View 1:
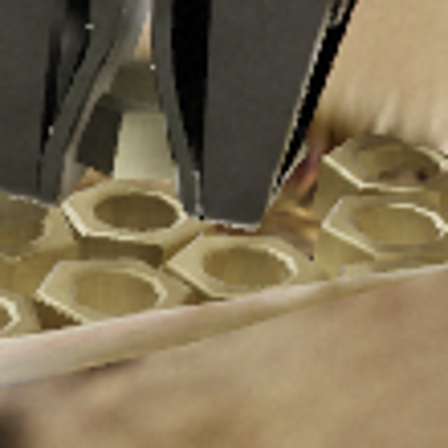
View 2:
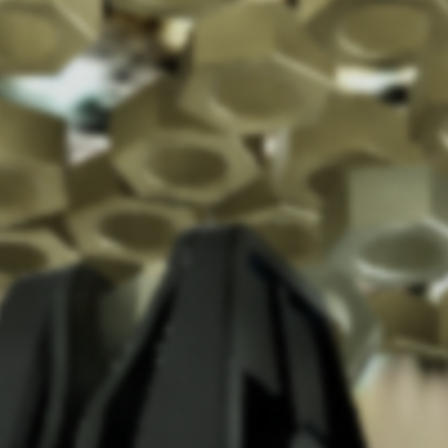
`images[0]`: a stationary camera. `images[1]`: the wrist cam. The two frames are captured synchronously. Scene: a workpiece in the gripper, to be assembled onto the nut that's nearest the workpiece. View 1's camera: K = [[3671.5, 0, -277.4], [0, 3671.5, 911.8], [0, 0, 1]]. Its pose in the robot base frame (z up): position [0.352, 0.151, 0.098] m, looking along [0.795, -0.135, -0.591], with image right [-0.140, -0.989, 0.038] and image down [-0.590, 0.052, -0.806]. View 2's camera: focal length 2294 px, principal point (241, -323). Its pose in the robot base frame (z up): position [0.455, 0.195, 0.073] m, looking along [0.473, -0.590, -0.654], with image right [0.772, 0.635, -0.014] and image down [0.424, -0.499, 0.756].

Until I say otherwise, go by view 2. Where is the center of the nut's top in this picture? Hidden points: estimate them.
(186, 169)

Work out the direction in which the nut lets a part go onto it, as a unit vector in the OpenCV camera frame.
[0.01, -0.76, 0.65]

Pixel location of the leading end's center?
(177, 300)

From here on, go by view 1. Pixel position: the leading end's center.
(131, 152)

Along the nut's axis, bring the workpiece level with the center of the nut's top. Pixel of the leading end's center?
(115, 292)

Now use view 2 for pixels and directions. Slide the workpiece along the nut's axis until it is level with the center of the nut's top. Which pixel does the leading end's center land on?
(181, 167)

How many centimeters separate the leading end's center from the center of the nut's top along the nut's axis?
0.82 cm

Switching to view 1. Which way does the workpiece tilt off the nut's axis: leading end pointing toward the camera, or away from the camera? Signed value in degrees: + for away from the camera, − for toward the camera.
-3

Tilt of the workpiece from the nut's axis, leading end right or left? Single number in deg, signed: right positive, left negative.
-3

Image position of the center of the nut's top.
(114, 289)
